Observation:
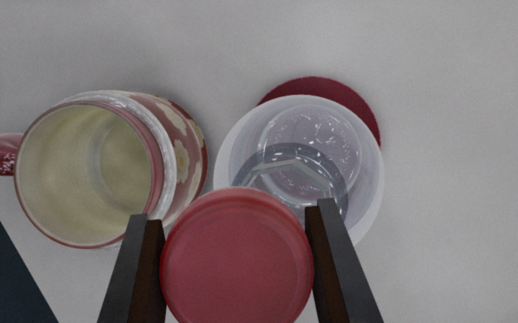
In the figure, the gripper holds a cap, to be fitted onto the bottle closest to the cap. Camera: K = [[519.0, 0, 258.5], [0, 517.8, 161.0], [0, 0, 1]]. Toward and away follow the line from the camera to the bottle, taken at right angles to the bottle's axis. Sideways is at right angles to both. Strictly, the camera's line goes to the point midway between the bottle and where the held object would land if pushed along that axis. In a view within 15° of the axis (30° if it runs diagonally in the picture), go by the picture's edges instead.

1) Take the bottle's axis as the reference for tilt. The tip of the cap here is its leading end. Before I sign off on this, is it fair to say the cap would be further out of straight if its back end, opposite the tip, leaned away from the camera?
No

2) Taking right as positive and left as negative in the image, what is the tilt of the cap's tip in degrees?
-8°

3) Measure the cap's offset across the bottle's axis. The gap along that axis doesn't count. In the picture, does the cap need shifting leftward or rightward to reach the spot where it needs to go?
It needs shifting rightward.

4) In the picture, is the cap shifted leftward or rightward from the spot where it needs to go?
It's shifted leftward.

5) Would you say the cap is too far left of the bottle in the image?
Yes

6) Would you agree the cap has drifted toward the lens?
No

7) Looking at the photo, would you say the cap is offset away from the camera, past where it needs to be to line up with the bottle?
Yes
